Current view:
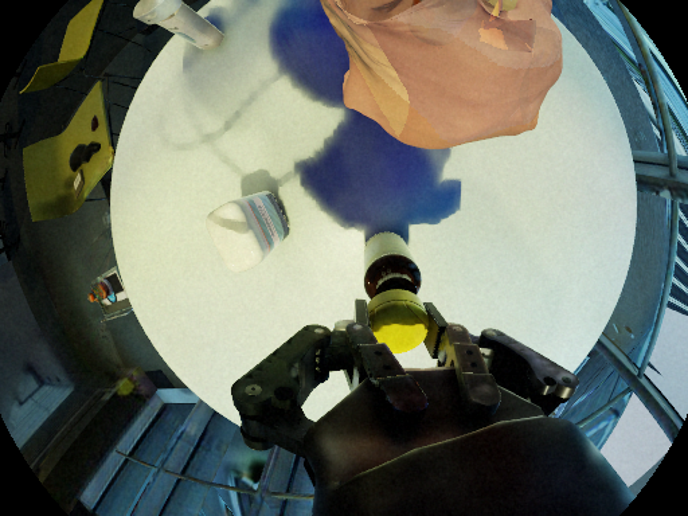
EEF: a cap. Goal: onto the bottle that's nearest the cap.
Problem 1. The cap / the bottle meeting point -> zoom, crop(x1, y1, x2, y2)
crop(310, 230, 450, 370)
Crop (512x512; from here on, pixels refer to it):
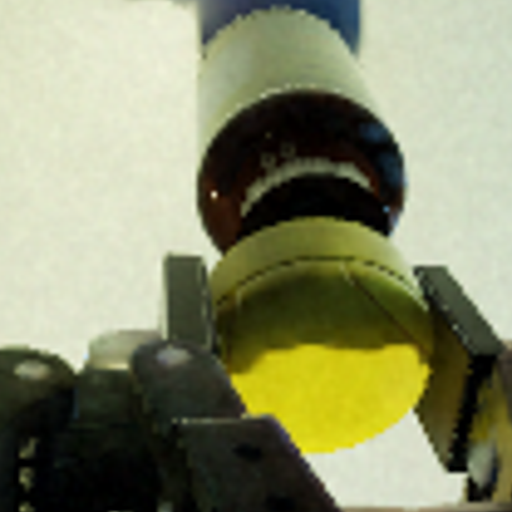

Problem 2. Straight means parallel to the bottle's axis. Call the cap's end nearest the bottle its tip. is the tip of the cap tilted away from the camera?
no

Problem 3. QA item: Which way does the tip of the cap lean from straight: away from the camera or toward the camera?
The tip leans 7° toward the camera.

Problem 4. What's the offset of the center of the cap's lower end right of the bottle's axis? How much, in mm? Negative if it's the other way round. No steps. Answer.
-3.9

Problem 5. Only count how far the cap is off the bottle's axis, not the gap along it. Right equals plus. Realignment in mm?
3.9 mm
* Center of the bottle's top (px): x=314, y=244
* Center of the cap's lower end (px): x=307, y=311
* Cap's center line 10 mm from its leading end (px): x=314, y=348
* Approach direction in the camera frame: [0.07, -0.33, 0.94]
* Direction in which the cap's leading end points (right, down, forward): [0.05, -0.44, 0.90]
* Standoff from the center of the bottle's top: 30.6 mm
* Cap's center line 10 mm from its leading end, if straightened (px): x=313, y=343
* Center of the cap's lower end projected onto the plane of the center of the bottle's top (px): x=292, y=232
